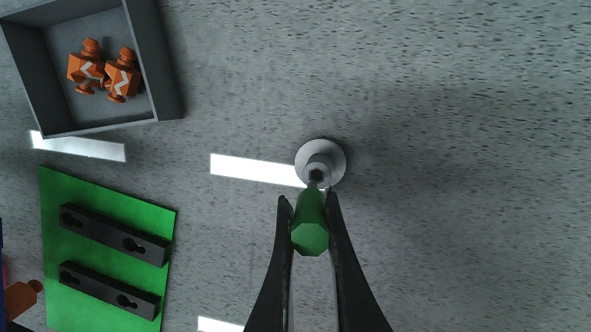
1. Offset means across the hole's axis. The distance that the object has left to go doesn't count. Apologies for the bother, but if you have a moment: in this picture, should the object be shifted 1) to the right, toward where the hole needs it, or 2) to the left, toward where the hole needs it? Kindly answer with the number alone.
1
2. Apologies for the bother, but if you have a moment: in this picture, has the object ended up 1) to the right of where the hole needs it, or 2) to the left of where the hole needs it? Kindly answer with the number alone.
2
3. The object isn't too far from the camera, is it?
Yes, it is.
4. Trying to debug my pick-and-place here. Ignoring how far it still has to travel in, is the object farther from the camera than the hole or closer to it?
Farther
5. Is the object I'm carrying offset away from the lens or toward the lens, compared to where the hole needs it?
It's offset away from the lens.
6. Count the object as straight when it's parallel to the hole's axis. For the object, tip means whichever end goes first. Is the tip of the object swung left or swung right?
It's swung left.
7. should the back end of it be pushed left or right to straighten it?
left
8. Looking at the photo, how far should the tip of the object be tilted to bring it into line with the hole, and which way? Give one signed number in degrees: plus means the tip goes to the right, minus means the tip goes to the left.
5°
